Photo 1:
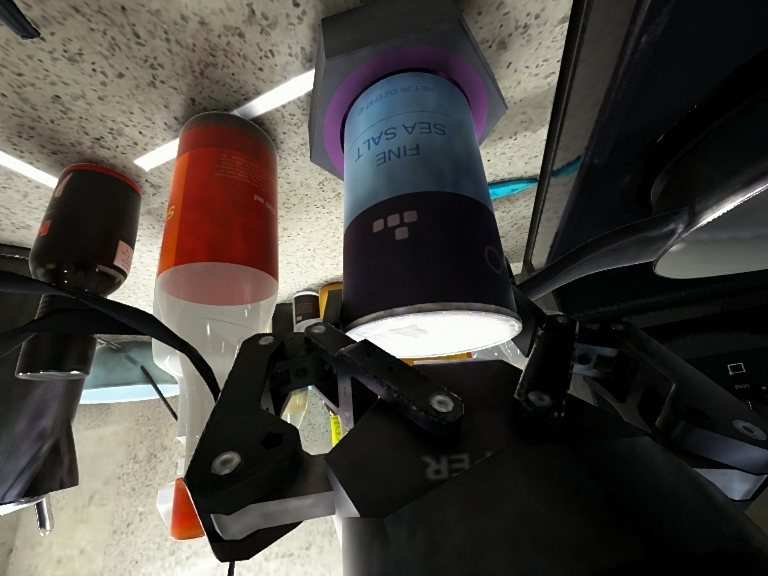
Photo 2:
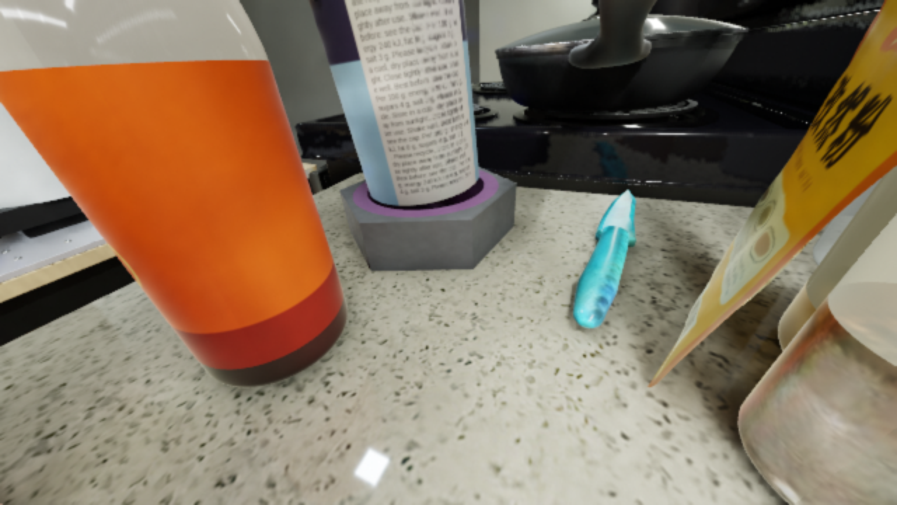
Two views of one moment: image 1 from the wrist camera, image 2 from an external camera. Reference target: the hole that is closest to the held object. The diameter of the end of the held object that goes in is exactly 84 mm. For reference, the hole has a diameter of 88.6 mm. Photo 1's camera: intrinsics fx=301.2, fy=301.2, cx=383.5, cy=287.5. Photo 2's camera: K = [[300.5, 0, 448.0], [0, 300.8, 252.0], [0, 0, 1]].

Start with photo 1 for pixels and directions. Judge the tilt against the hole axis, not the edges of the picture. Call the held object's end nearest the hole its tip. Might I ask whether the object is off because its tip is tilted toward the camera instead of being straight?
No
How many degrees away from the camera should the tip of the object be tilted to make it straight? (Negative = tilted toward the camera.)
-2°
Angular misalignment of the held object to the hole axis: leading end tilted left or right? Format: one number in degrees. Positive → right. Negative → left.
5
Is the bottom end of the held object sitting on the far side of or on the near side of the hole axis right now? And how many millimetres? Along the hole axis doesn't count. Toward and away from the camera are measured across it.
Near side, 1.9 mm
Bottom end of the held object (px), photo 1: (407, 138)
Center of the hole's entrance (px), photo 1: (405, 136)
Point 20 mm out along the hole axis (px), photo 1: (410, 158)
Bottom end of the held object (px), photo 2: (424, 180)
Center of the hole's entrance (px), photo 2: (426, 186)
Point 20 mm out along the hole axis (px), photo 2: (423, 159)
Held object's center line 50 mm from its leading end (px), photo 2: (410, 109)
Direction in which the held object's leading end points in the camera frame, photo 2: [0.14, 0.81, 0.57]
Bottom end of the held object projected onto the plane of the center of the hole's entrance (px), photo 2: (424, 185)
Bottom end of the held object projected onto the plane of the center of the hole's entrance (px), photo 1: (406, 133)
